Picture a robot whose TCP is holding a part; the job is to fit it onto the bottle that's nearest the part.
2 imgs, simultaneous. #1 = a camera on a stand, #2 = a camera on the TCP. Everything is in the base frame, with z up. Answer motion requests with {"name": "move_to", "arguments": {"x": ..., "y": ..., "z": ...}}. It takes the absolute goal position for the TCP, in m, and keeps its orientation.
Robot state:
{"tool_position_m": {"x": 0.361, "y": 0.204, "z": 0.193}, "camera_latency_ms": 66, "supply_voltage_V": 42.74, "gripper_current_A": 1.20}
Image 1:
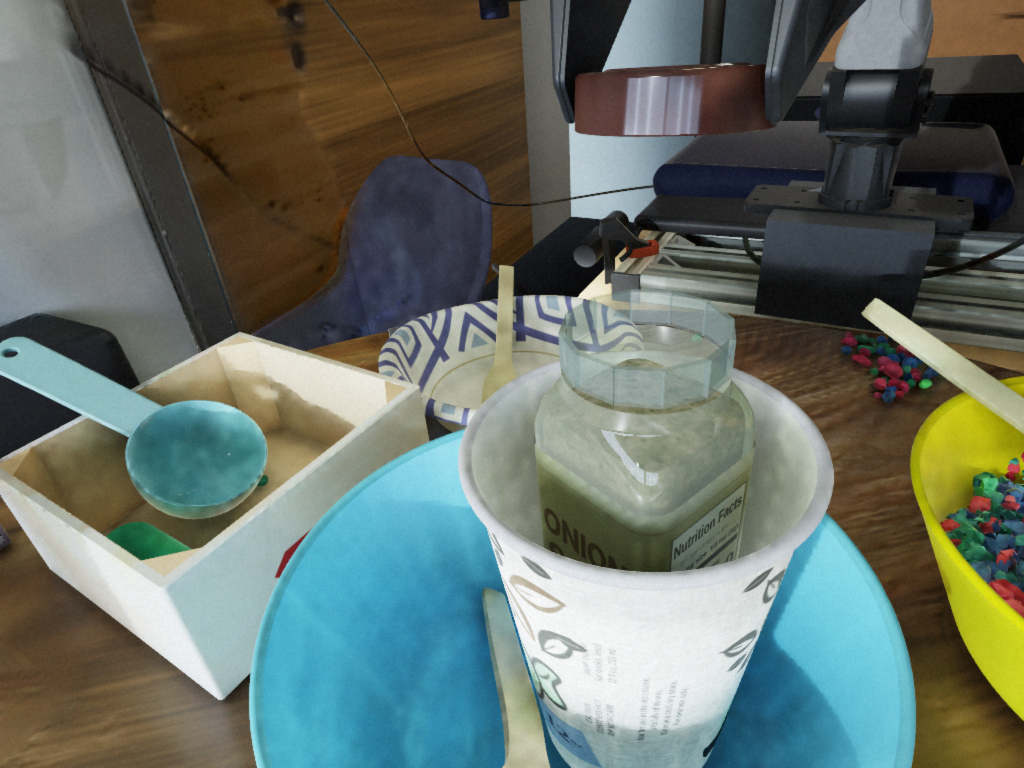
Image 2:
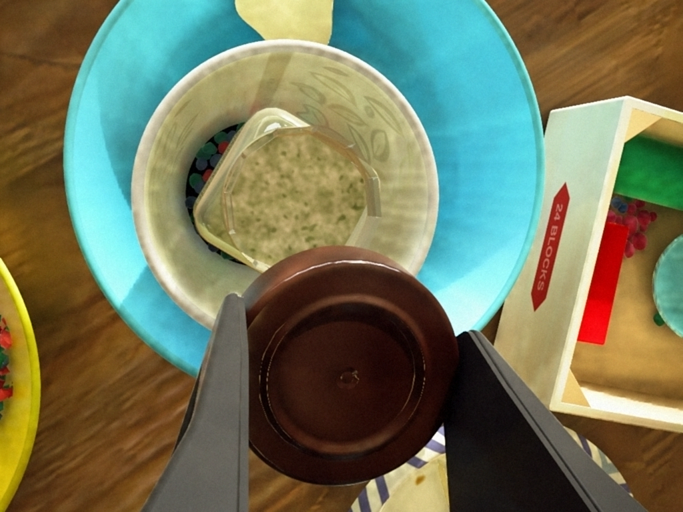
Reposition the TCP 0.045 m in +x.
{"name": "move_to", "arguments": {"x": 0.406, "y": 0.204, "z": 0.193}}
